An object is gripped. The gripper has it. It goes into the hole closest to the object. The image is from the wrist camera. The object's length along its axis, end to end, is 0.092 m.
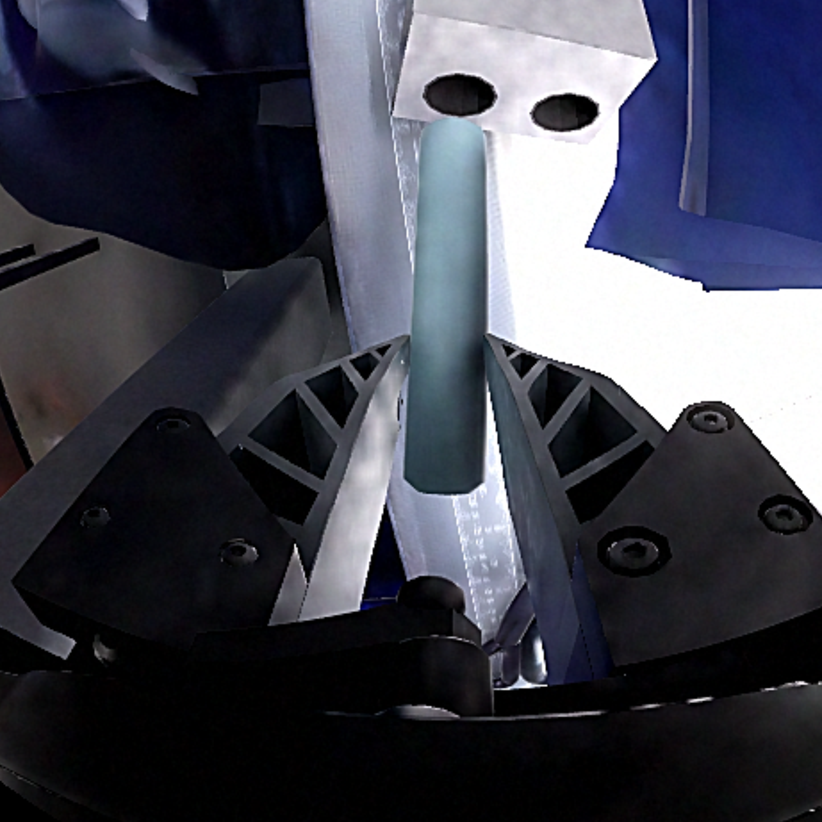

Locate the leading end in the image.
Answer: x=453, y=128
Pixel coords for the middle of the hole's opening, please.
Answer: x=460, y=96
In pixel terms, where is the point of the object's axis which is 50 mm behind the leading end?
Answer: x=448, y=310
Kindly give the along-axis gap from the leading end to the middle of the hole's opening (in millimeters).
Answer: 12.2 mm
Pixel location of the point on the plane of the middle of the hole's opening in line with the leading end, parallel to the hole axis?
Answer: x=454, y=92
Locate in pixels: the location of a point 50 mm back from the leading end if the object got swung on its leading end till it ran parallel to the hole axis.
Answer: x=445, y=310
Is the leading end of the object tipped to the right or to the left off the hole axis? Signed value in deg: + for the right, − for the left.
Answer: -1
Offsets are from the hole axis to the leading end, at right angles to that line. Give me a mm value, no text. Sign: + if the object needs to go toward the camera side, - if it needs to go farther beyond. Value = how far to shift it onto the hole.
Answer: -1.6
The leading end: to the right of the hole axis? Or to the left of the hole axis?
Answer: Left
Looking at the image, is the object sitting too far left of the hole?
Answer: Yes
